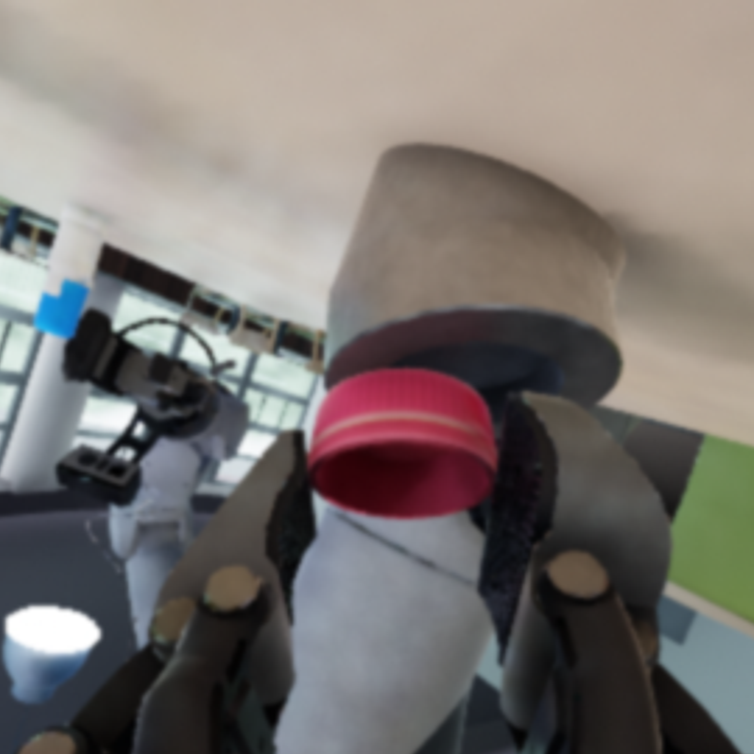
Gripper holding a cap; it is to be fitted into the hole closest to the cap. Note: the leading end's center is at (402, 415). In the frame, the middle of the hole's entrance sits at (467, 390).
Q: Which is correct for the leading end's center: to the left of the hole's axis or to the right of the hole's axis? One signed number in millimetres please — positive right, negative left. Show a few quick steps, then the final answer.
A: Leading end at (402, 415), hole at (467, 390)
Gap along the axis ≈ 4.8 mm
Pushed straight in, it lands at (402, 396)
Its miss has a component of 65.1 px left
Scale that way ≈ 4.35 px/mm
Offset = 65.1 / 4.35 = 15.0 mm
Final answer: -15.0
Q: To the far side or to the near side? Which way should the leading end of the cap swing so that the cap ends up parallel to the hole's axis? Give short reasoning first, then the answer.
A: If it were straight, the cap would be seen about 66° from end-on
It's seen about 58° from end-on
Its tail end leans 66 - 58 = 8° to the near side, so its leading end points to the far side
Final answer: near side
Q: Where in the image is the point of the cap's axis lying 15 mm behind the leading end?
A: (401, 473)
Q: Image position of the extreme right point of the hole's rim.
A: (562, 387)
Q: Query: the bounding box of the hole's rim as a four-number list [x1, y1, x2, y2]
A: [376, 342, 563, 425]
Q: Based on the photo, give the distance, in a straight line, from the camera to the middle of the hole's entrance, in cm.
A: 13.6 cm
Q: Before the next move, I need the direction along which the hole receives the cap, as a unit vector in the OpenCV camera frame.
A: [0.02, -0.94, 0.35]
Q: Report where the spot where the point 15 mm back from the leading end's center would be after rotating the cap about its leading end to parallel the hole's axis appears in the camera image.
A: (402, 477)
